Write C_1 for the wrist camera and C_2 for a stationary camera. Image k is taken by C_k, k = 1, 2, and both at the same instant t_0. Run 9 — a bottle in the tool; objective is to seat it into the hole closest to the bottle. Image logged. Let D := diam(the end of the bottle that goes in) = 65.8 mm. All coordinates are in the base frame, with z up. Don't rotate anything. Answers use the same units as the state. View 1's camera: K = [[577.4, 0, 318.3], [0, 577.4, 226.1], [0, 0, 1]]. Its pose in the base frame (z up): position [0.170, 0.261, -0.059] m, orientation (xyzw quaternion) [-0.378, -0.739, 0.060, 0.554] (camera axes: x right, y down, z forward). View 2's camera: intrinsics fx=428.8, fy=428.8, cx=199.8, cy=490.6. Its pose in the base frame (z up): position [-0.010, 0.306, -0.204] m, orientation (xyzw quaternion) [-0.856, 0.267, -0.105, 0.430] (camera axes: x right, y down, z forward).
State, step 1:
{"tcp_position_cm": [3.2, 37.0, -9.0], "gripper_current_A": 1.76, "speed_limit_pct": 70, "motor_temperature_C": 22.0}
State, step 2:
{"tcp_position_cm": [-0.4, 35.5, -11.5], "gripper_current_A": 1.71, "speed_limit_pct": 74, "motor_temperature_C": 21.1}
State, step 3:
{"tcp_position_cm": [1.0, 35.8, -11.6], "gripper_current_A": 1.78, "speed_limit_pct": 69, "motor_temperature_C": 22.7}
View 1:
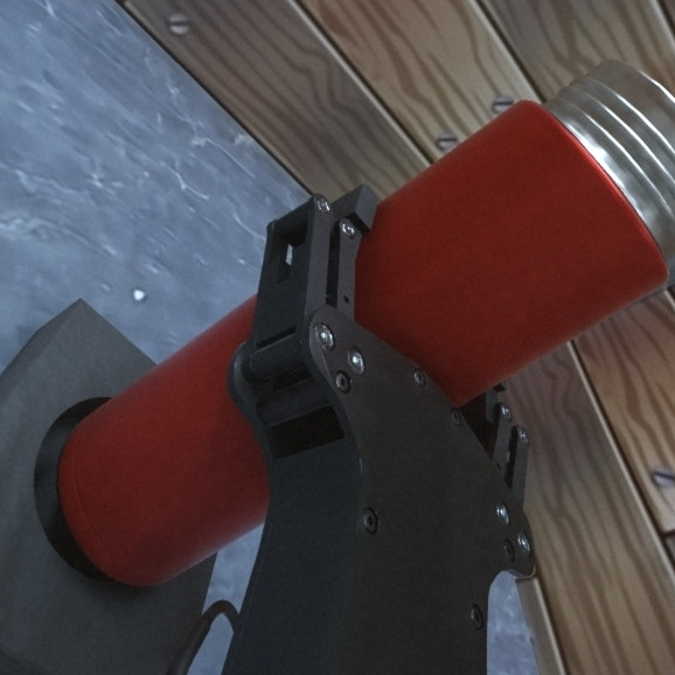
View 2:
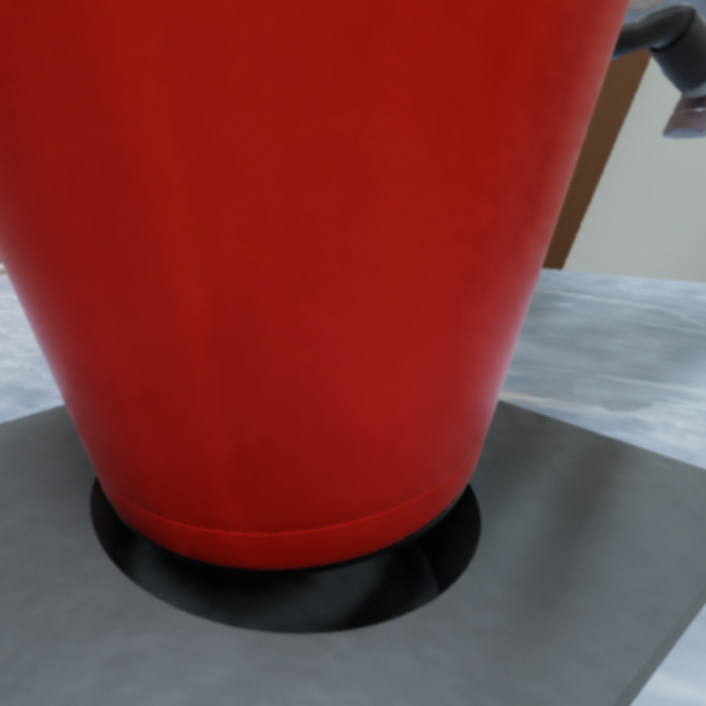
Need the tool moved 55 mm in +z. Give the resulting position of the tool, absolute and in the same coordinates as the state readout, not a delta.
[1.0, 35.8, -6.1]
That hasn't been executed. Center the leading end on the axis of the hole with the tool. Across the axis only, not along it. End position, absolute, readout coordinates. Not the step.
[0.6, 35.3, -11.6]
